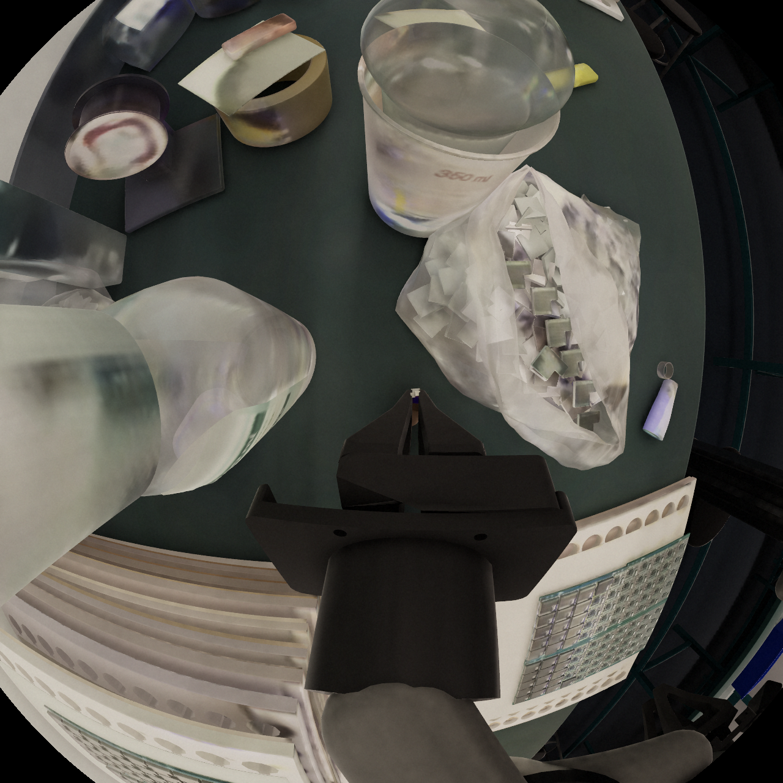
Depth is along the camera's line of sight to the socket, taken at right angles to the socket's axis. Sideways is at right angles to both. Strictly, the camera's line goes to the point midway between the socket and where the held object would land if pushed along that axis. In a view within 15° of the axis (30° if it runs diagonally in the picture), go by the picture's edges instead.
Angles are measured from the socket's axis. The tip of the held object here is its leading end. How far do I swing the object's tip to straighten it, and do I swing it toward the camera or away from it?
28°, toward the camera
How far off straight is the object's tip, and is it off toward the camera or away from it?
28°, away from the camera
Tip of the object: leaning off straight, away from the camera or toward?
Away
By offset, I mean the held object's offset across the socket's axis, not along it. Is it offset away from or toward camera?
Away
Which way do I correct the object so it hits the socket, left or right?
right
